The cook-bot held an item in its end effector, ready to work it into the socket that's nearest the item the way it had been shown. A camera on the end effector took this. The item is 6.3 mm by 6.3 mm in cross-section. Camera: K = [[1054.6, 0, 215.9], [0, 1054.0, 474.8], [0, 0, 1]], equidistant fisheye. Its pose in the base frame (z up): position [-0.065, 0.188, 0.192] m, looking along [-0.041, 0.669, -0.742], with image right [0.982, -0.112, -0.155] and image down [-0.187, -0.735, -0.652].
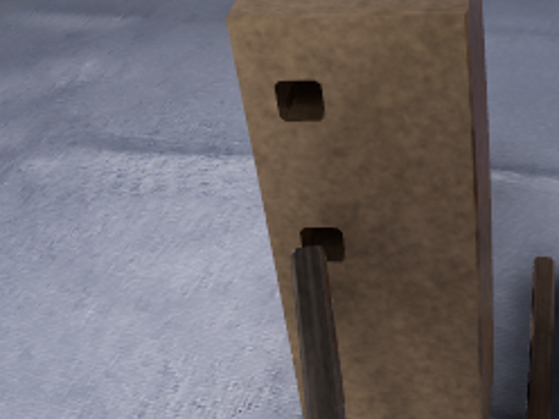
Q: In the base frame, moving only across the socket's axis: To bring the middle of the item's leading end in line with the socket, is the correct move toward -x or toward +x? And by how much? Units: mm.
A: -x, 0.3 mm
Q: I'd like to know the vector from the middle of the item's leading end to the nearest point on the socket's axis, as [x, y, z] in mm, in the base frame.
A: [-0.3, 0.1, -8.2]
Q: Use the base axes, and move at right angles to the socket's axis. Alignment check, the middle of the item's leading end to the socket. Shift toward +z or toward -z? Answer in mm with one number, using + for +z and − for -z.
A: -8.2
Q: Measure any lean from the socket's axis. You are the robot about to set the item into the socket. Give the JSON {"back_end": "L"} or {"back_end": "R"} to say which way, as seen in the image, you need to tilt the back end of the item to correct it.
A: {"back_end": "L"}
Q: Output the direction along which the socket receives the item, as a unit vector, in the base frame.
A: [0.35, 0.94, 0.00]
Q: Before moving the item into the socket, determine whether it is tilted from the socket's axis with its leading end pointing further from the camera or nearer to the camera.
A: Nearer
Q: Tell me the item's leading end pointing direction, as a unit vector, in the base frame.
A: [0.11, 0.96, 0.25]
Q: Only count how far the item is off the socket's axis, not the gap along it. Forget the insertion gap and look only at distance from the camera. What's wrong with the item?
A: Too close to the camera.
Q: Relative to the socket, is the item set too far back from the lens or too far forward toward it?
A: Too far forward toward the lens, 7.9 mm.
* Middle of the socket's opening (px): (322, 245)
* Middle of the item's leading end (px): (308, 252)
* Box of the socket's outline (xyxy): [298, 227, 346, 262]
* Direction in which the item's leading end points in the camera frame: [-0.04, -0.89, 0.45]
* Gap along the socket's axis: 13.1 mm
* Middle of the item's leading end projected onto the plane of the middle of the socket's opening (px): (320, 210)
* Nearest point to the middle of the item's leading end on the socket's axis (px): (310, 287)
